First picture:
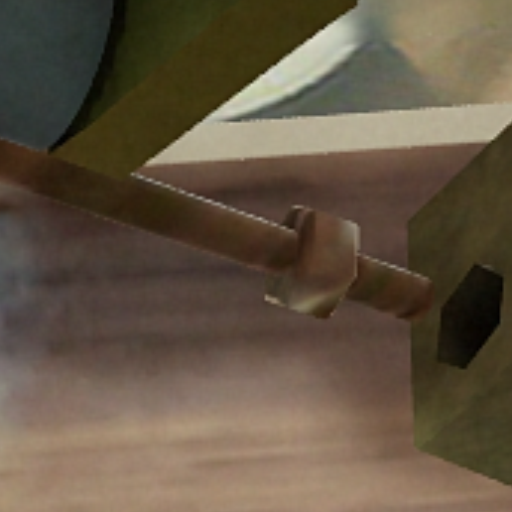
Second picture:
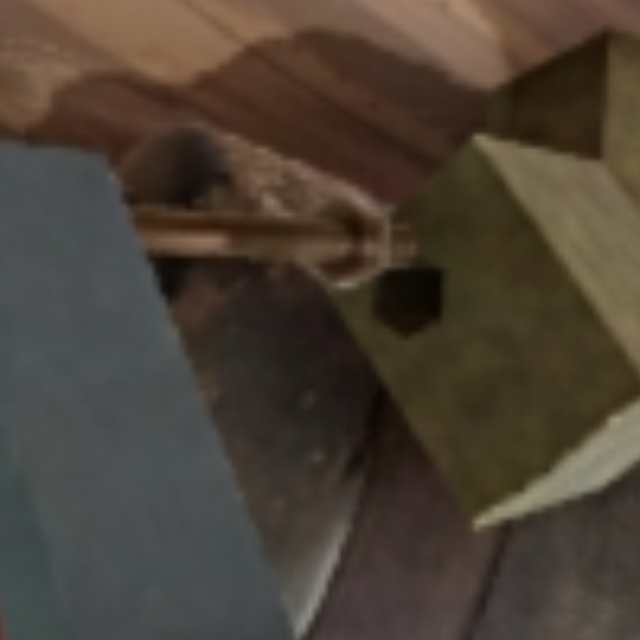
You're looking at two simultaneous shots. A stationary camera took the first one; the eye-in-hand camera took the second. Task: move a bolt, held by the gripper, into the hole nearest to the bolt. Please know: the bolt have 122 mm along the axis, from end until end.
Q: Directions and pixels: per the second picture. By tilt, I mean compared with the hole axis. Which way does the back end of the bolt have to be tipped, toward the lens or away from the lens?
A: Toward the lens
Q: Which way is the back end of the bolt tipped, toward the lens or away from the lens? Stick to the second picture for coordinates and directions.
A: Away from the lens
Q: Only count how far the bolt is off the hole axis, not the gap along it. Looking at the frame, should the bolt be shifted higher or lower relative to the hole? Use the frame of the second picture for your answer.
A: Lower
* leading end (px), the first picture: (422, 301)
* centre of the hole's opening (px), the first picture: (469, 315)
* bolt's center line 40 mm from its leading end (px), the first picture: (30, 165)
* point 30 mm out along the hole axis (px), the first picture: (192, 190)
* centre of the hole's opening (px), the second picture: (407, 293)
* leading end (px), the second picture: (402, 244)
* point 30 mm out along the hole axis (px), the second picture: (280, 292)
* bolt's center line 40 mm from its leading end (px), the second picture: (197, 232)
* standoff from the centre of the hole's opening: 2.1 mm
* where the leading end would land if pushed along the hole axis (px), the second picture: (410, 245)
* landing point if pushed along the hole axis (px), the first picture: (439, 308)
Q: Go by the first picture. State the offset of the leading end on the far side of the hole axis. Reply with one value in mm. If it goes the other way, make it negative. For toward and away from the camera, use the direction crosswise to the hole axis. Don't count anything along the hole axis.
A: +6.1
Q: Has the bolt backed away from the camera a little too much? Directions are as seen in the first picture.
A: Yes
